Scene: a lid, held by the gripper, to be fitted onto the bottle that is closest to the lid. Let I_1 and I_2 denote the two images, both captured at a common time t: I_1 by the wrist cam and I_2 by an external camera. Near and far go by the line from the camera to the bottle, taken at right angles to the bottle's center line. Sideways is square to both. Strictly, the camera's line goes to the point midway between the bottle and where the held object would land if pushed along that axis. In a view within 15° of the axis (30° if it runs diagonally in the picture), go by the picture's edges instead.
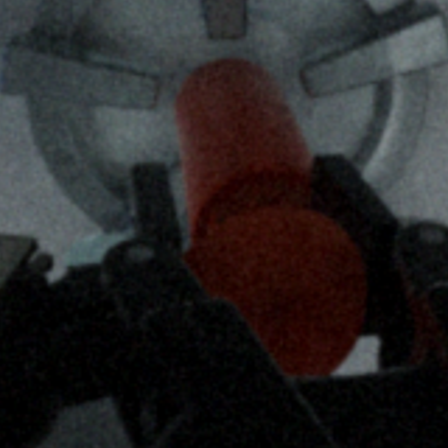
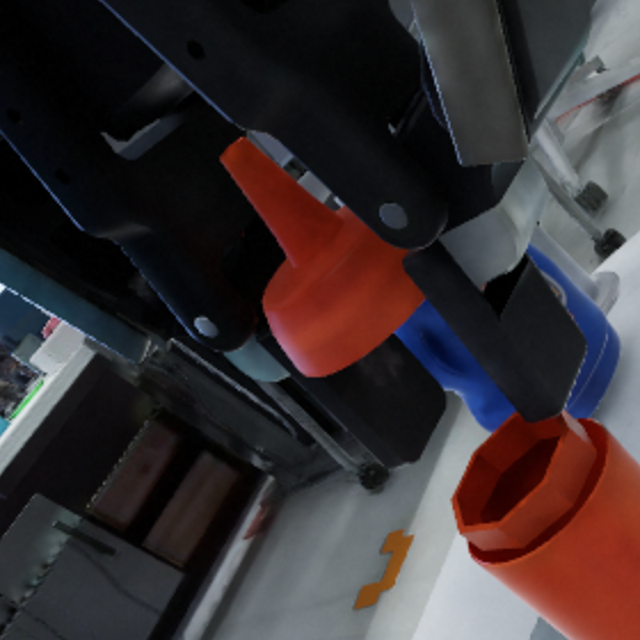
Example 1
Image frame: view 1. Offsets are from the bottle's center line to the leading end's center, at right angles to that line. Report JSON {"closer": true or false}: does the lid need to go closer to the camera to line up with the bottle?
{"closer": false}
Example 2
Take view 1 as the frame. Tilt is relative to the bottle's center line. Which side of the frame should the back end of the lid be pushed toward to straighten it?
Left
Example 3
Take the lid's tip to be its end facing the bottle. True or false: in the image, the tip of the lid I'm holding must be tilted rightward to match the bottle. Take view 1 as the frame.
True
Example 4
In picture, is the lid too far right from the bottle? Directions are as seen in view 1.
No
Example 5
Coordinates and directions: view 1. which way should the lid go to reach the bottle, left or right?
right
